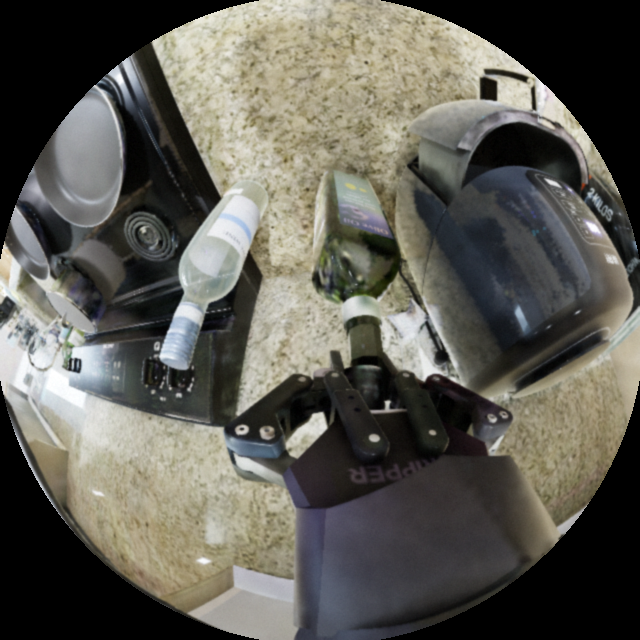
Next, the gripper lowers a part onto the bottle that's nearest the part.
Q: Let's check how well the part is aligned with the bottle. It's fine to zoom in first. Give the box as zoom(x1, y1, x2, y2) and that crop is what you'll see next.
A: zoom(300, 330, 400, 430)
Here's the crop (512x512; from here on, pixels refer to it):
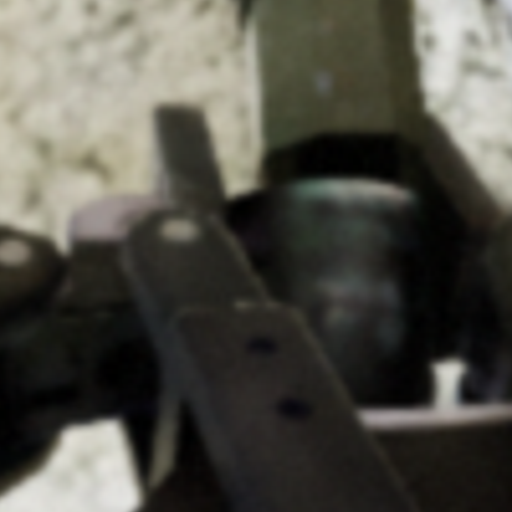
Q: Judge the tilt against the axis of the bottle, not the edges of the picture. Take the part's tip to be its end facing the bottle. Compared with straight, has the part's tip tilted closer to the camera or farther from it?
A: Closer to the camera.
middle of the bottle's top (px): (342, 168)
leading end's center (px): (313, 218)
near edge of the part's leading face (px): (308, 181)
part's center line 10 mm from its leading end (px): (316, 288)
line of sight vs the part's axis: 72°
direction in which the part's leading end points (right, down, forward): [0.02, -0.85, 0.52]
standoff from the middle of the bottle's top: 7.2 mm
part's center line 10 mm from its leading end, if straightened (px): (317, 286)
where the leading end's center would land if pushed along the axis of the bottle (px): (309, 171)
